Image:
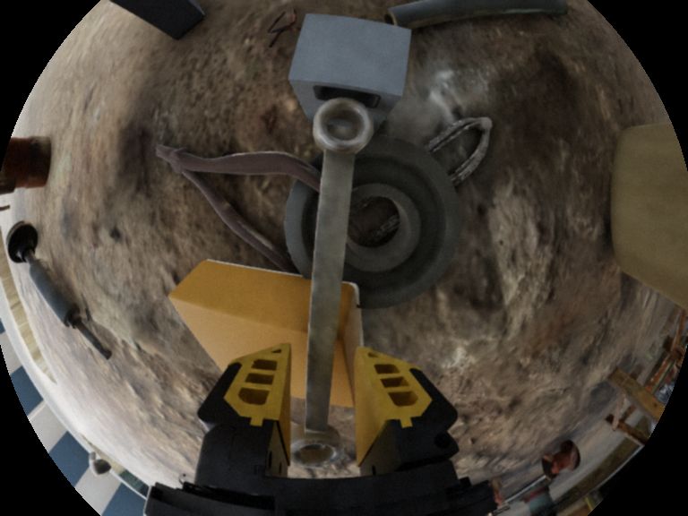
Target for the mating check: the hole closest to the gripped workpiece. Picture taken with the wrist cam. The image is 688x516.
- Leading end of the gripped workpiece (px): (344, 103)
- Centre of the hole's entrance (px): (346, 96)
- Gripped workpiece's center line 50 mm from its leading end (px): (335, 200)
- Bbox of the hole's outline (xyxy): [315, 85, 379, 107]
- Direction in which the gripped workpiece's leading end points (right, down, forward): [0.08, -0.99, -0.15]
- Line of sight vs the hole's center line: 69°
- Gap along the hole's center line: 4.6 mm
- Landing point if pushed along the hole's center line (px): (346, 95)
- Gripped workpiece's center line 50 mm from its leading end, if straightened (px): (327, 199)

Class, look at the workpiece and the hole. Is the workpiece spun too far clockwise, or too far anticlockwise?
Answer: clockwise

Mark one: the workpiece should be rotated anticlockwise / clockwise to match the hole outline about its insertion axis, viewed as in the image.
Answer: anticlockwise

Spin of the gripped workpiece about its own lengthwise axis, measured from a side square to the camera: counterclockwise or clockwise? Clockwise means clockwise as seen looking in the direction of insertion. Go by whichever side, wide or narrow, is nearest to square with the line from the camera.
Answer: Clockwise

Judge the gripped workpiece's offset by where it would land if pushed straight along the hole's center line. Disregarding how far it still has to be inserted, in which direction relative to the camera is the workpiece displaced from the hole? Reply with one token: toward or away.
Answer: toward

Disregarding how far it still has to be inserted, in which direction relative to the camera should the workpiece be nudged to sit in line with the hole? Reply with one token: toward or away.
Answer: away

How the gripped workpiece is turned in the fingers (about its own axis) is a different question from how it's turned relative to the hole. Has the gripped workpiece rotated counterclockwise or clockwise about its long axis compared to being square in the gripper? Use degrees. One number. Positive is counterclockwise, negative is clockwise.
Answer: -4

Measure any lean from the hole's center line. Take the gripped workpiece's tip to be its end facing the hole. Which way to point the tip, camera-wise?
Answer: Toward the camera.

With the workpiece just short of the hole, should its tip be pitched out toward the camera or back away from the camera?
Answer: Out toward the camera

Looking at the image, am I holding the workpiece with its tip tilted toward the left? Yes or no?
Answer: Yes

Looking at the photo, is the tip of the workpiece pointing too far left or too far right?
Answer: It's pointing too far left.
